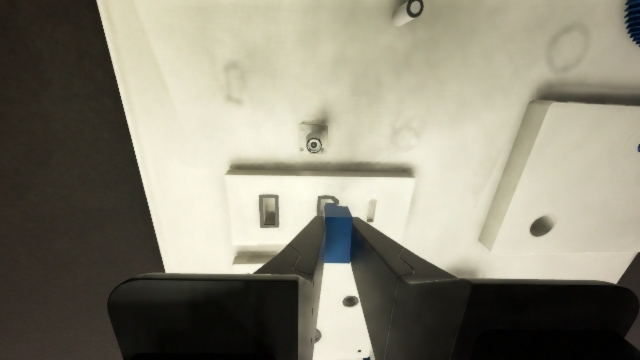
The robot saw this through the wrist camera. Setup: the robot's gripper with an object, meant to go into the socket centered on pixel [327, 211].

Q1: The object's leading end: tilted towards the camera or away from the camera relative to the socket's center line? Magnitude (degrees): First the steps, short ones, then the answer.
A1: Leading end at [333, 218]
20 mm back along its center line: [336, 235]
If it were straight, that would be at [339, 242]
The difference has a component of 7.3 px towards the camera
At about 1.83 px/mm, that's 7.3 / 1.83 = 4.0 mm
Its rear end leans asin(4.0 / 20) = 12° that way, so its leading end points away from the camera
Final answer: Away, 12 degrees

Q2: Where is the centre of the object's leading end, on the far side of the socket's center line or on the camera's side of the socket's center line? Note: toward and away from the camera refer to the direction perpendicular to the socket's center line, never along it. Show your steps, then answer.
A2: Leading end at [333, 218], socket at [327, 211]
Gap along the axis ≈ 25.6 mm
Pushed straight in, it lands at [327, 196]
Its miss has a component of 14.6 px towards the camera
Scale that way ≈ 1.39 px/mm
Offset = 14.6 / 1.39 = 10.5 mm
Final answer: Camera's side

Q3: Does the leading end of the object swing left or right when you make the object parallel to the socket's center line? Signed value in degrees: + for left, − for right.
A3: 1
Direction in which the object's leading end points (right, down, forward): [-0.02, -0.21, 0.98]
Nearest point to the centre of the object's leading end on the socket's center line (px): [332, 235]
